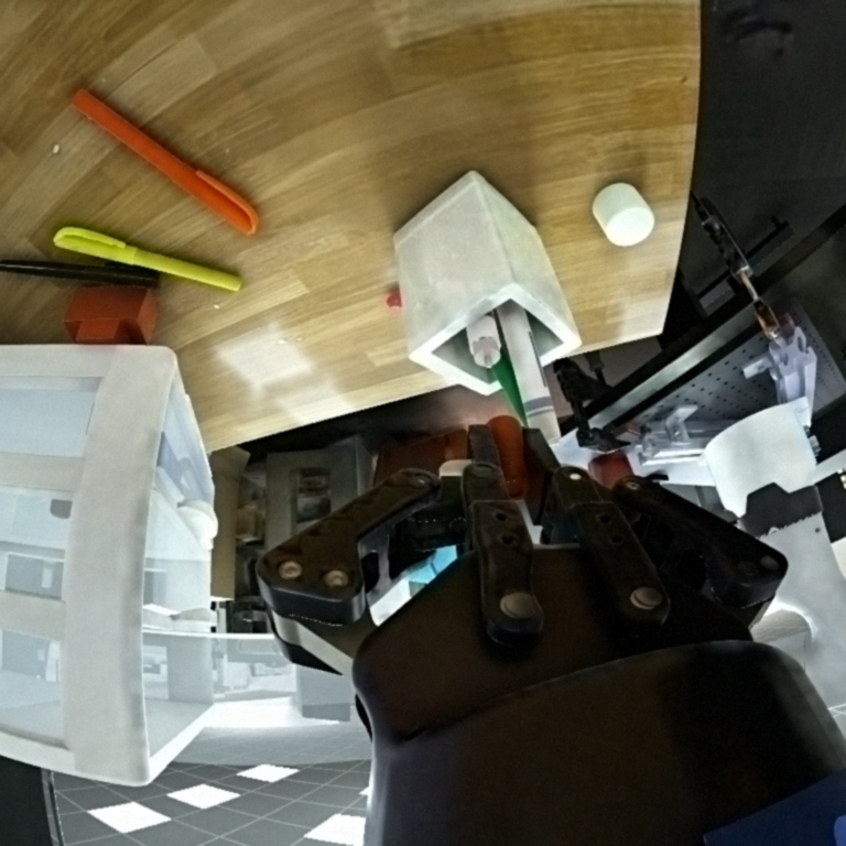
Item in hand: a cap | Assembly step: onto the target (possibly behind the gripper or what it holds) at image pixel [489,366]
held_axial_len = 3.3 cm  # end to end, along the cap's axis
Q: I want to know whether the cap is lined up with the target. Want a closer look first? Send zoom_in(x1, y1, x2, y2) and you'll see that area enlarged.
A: zoom_in(460, 340, 630, 510)
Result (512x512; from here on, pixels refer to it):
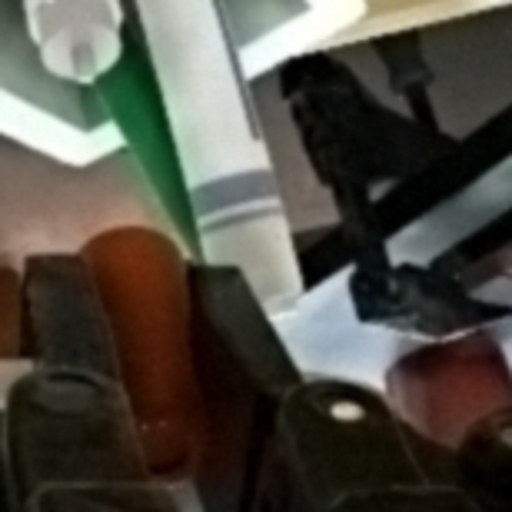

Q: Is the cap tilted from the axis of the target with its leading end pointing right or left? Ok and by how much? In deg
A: right, 1°

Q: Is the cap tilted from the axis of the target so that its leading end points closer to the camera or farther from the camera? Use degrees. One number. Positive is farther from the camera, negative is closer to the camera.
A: +26

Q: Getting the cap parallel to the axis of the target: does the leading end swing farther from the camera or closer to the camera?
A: closer

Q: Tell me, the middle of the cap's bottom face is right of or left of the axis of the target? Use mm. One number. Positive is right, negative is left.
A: -0.4
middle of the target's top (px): [87, 79]
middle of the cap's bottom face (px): [126, 271]
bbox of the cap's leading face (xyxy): [68, 225, 184, 315]
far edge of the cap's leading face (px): [135, 314]
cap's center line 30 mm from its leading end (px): [154, 432]
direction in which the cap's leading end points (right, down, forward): [0.03, -0.62, 0.78]
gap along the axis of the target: 31.6 mm
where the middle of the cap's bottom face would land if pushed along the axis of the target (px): [84, 78]
